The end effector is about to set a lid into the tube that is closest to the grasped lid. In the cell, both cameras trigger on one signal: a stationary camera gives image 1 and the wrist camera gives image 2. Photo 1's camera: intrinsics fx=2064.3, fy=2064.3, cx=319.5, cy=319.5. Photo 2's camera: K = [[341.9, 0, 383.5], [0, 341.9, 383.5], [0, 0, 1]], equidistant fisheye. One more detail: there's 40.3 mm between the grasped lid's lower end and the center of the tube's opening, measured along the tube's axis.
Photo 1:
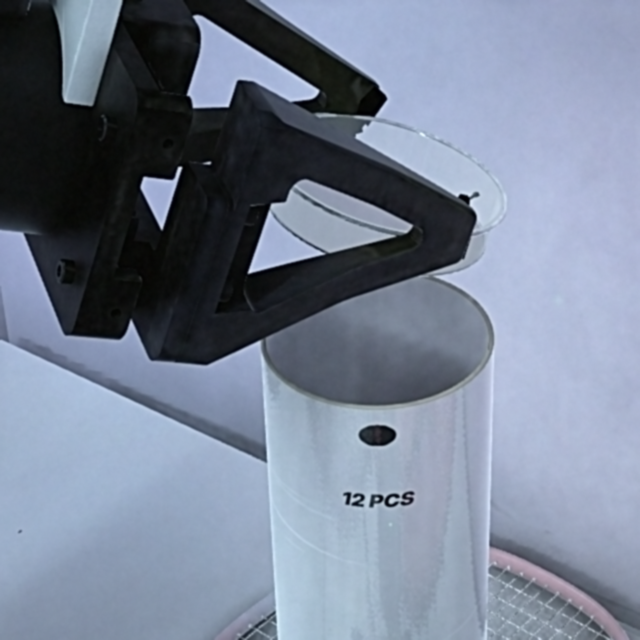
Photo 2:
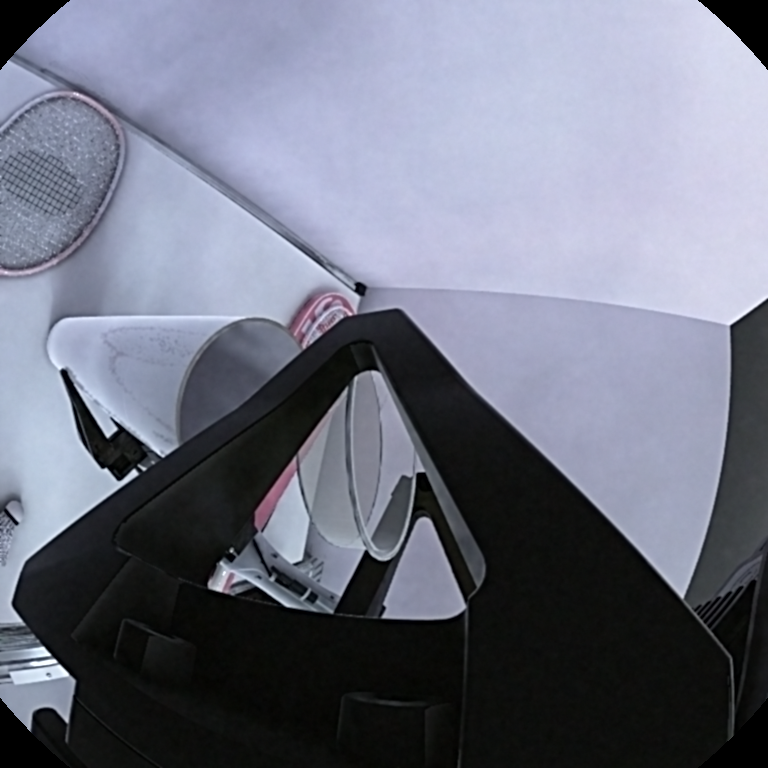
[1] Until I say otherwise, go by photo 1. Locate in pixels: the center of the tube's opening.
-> (377, 335)
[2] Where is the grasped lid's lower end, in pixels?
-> (374, 215)
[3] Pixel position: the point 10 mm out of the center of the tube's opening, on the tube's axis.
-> (376, 306)
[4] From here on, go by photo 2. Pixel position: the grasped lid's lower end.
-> (349, 439)
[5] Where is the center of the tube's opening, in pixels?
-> (256, 410)
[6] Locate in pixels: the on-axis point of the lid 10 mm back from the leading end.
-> (383, 439)
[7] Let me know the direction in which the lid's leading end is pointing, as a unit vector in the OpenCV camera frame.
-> [-0.96, 0.06, 0.27]
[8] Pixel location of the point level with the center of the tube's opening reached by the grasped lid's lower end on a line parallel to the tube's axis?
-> (256, 412)
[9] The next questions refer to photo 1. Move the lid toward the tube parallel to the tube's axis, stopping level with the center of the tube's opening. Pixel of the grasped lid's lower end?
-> (377, 337)
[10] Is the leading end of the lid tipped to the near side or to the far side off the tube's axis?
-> near side
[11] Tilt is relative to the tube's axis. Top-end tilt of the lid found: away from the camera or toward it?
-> The top end is tilted 5.7° away from the camera.
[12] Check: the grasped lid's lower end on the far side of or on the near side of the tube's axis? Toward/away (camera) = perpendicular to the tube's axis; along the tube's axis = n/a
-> near side
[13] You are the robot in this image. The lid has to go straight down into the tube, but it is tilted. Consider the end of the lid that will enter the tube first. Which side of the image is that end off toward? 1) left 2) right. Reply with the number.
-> 1
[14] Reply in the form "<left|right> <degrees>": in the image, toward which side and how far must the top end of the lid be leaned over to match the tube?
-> left 15.7
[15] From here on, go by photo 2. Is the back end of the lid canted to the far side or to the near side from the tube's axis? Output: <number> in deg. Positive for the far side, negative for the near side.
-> 8.2
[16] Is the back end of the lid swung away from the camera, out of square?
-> Yes
